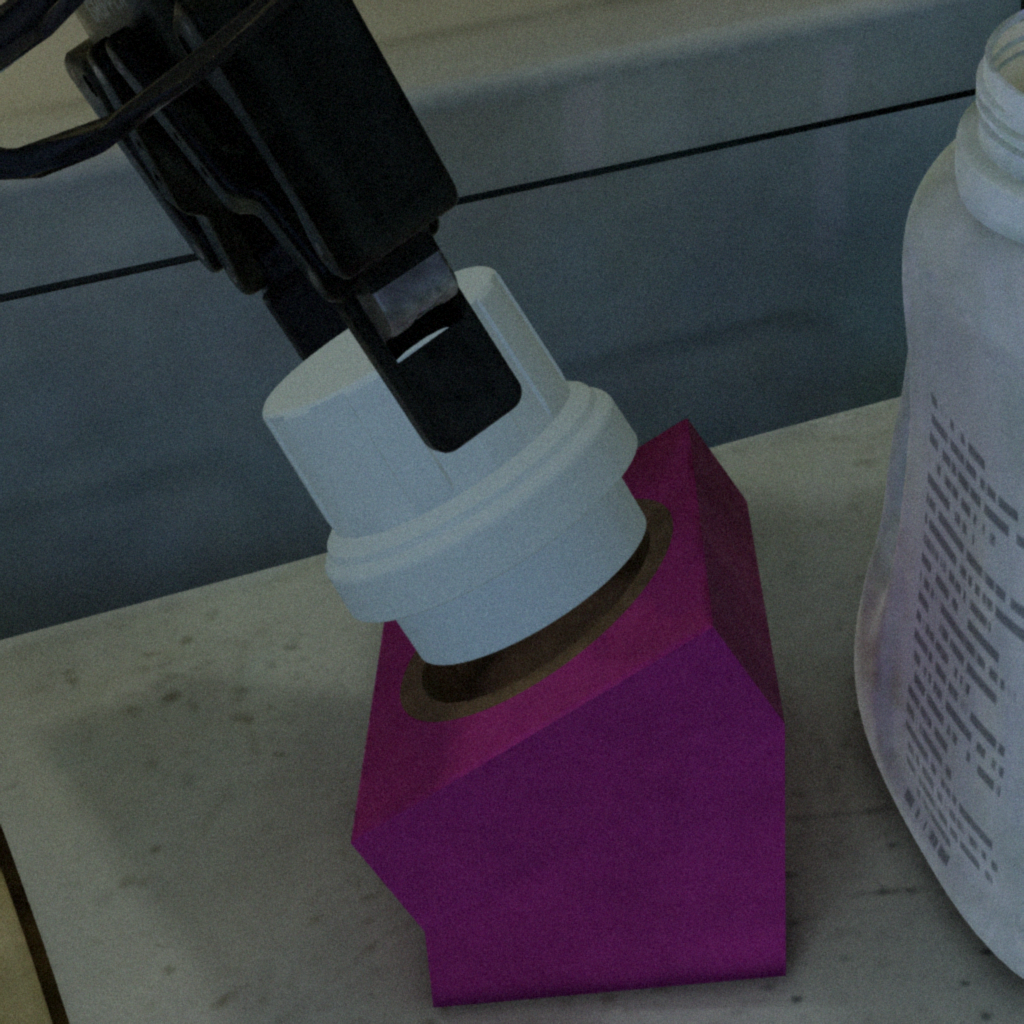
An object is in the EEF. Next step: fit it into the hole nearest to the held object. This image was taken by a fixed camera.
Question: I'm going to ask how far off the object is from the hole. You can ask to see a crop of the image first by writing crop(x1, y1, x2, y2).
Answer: crop(300, 350, 790, 840)
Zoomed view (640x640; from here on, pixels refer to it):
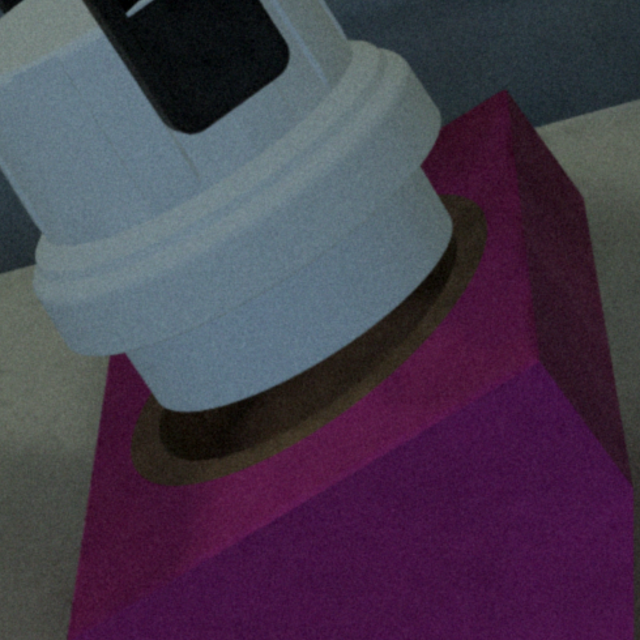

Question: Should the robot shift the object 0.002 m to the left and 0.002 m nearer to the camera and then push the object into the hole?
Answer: Not yet. Tilt the object's back end 4.8 deg to the left and 2.9 deg nearer to the camera, pivoting on its leading end. Then make that move, and push it straight in.

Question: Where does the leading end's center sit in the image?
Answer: (303, 307)

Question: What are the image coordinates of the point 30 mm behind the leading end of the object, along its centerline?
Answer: (210, 161)

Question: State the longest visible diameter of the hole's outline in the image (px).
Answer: 361 px

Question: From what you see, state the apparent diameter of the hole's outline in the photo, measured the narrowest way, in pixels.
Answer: 131 px

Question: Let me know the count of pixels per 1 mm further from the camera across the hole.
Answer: 2.2

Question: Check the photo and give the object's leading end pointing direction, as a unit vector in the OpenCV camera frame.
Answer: [0.51, 0.81, 0.28]

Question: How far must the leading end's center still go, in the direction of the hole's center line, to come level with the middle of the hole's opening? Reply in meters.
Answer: 0.004 m

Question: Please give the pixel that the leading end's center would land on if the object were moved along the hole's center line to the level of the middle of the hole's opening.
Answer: (315, 323)
